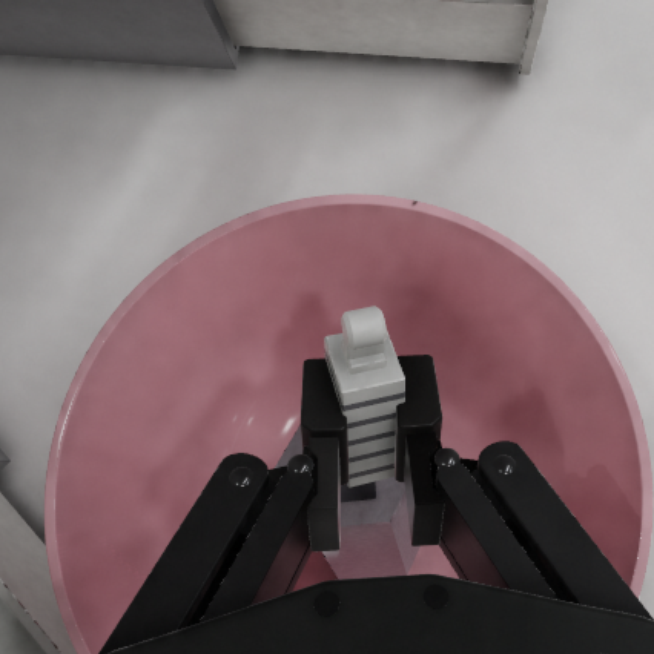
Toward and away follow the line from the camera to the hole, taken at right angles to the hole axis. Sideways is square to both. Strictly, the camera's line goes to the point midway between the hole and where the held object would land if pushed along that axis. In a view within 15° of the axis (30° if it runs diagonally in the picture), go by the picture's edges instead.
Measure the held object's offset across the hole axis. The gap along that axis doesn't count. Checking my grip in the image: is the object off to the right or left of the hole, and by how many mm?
Right, 5.1 mm
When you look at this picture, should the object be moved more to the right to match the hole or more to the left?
left
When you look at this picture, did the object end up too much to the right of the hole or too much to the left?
right
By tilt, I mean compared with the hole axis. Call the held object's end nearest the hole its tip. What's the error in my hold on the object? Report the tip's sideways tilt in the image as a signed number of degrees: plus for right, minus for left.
-9.8°
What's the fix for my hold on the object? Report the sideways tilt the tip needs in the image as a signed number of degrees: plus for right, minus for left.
9.8°
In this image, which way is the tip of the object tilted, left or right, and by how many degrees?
Left, 9.8 degrees
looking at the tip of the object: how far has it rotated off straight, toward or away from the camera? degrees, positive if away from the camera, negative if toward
-6.6°
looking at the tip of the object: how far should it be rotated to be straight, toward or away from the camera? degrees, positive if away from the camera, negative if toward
+6.6°
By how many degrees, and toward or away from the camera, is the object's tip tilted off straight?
6.6 degrees, toward the camera.
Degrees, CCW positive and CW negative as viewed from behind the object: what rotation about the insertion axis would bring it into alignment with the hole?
-12.8°
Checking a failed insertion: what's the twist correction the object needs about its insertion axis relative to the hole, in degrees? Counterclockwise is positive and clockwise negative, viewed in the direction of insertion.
-12.8°
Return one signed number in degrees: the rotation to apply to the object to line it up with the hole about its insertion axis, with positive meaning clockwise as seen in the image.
12.8
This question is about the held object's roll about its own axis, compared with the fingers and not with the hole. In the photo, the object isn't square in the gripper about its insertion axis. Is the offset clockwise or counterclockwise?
Counterclockwise
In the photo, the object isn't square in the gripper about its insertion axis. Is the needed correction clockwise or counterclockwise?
Clockwise
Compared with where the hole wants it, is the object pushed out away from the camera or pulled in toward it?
Pulled in
